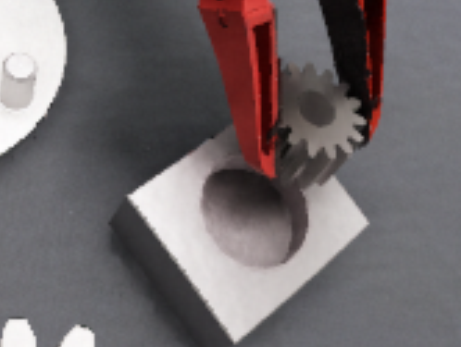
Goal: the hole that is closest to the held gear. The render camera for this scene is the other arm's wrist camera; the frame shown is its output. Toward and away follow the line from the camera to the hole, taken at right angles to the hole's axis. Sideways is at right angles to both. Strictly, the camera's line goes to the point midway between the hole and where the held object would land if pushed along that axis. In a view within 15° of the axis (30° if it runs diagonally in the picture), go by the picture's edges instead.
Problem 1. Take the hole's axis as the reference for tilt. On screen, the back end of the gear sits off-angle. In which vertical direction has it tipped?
Up
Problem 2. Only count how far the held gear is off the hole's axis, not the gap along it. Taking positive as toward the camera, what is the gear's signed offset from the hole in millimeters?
-26.6 mm
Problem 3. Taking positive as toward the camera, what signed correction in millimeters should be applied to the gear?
+26.6 mm
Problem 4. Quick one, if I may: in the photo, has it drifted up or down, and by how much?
Up, 10.3 mm
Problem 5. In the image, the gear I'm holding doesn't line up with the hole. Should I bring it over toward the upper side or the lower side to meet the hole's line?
lower
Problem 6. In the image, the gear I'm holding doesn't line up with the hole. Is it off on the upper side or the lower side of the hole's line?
upper
